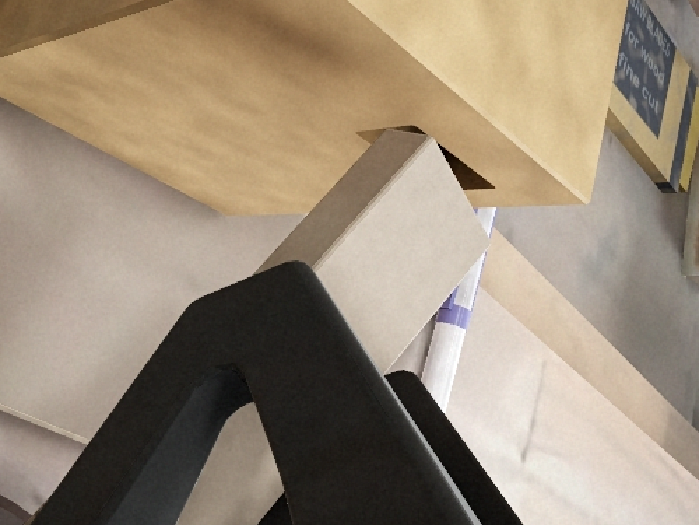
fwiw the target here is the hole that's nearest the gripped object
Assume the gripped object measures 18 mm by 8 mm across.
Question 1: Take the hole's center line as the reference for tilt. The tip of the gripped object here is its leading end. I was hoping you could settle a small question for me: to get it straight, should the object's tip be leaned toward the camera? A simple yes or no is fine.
Yes

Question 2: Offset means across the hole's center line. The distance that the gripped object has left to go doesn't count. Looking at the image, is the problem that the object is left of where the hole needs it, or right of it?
It's right of it.

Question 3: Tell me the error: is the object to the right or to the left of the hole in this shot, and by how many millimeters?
To the right, 2.4 millimeters

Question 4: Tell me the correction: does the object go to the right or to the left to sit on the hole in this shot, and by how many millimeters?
To the left, 2.4 millimeters

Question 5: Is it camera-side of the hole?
Yes.

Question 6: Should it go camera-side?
No.

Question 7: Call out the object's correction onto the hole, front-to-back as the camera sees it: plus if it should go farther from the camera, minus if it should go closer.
+12.5 mm

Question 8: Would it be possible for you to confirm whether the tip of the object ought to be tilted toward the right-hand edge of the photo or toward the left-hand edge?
It ought to be tilted toward the left-hand edge.

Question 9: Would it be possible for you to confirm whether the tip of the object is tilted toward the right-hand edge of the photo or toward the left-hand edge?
It is tilted toward the right-hand edge.
